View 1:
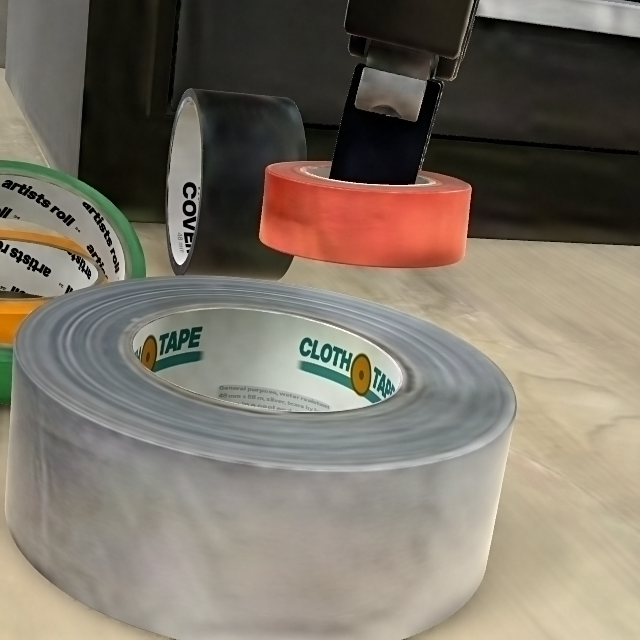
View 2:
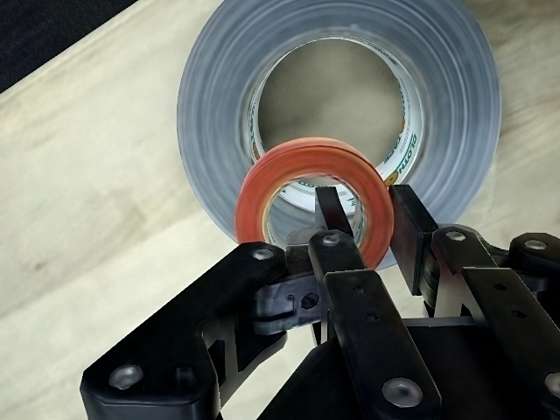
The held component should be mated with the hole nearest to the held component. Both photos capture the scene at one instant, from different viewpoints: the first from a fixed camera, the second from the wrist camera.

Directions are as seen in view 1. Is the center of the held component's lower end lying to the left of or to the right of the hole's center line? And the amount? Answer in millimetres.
Right, 20.7 mm

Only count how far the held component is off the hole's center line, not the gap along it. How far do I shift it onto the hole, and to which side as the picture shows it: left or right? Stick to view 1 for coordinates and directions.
20.7 mm to the left

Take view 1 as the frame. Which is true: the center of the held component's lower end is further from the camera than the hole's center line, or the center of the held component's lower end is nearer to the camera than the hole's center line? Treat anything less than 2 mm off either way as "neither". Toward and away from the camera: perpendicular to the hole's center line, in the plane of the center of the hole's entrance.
Nearer

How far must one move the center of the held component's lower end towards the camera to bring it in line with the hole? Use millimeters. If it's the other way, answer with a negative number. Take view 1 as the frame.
-12.2

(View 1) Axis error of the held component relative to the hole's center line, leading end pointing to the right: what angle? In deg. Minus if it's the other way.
3

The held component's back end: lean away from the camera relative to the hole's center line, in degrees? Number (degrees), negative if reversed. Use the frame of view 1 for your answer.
5

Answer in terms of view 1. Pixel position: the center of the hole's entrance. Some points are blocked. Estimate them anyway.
(267, 355)

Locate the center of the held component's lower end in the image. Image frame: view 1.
(361, 246)

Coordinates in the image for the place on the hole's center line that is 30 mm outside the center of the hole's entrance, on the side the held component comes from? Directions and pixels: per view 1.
(281, 254)

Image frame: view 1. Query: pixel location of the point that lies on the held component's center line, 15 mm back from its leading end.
(366, 189)

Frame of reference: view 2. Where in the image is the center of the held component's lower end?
(311, 208)

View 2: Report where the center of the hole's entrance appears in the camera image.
(334, 130)

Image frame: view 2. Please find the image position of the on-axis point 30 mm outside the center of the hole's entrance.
(337, 145)

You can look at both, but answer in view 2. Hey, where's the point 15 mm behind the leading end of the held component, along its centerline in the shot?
(315, 220)

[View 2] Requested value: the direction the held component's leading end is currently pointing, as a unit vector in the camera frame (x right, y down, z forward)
[-0.01, -0.28, 0.96]

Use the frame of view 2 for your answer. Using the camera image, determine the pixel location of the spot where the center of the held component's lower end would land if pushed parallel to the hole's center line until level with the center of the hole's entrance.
(311, 179)

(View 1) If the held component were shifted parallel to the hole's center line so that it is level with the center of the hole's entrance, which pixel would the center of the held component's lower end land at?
(339, 382)
